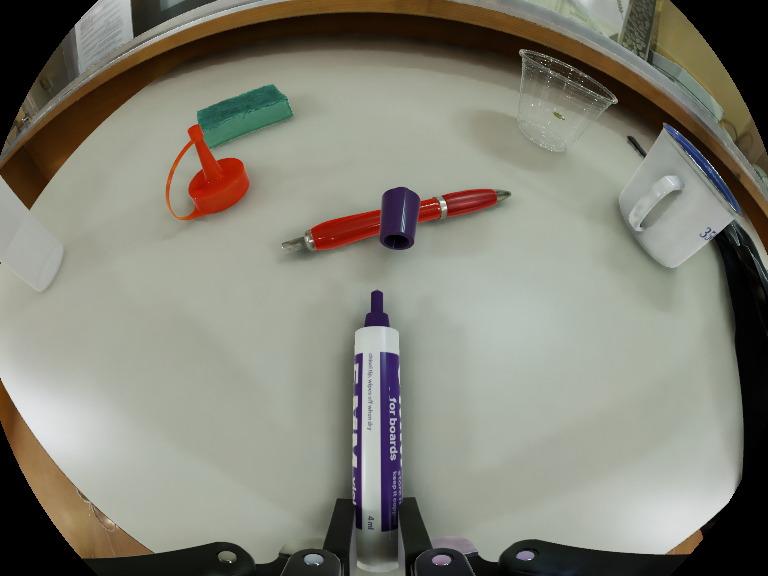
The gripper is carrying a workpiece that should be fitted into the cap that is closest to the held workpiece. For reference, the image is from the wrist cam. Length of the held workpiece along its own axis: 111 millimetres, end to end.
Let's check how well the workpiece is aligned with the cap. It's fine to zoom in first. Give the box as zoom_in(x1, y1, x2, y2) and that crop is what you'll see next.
zoom_in(280, 150, 460, 330)
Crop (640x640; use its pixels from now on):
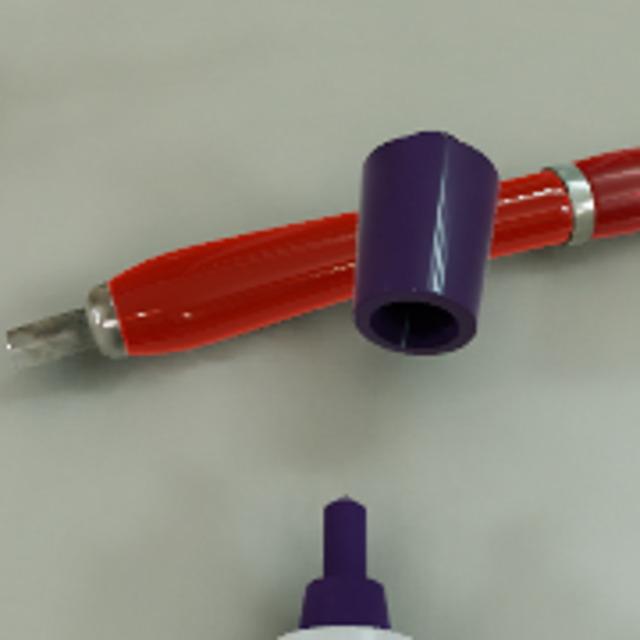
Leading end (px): [345, 494]
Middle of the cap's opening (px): [414, 325]
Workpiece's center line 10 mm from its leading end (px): [344, 573]
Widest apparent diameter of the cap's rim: 91 px
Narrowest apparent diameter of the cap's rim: 47 px
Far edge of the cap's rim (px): [411, 348]
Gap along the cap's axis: 22.0 mm
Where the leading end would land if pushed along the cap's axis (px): [366, 333]
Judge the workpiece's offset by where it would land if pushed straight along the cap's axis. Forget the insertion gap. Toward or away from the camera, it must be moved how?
Toward the camera
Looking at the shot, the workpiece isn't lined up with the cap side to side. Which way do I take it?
Right
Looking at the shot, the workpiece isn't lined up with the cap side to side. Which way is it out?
Left
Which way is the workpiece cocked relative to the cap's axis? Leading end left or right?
Left
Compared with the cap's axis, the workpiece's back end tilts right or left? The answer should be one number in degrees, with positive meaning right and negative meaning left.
6.7
